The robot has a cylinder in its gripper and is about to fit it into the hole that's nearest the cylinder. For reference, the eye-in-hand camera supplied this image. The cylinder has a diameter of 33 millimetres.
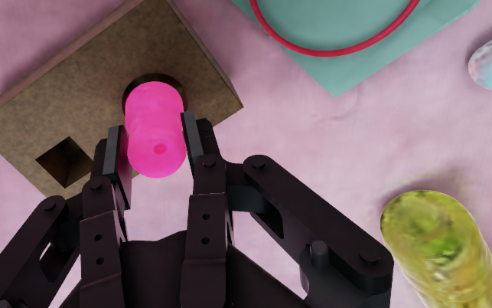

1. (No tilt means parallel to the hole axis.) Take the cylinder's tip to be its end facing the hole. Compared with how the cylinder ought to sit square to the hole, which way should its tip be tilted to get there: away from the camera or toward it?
Away from the camera
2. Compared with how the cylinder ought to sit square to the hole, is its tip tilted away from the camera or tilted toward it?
Toward it
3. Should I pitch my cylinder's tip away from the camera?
Yes.
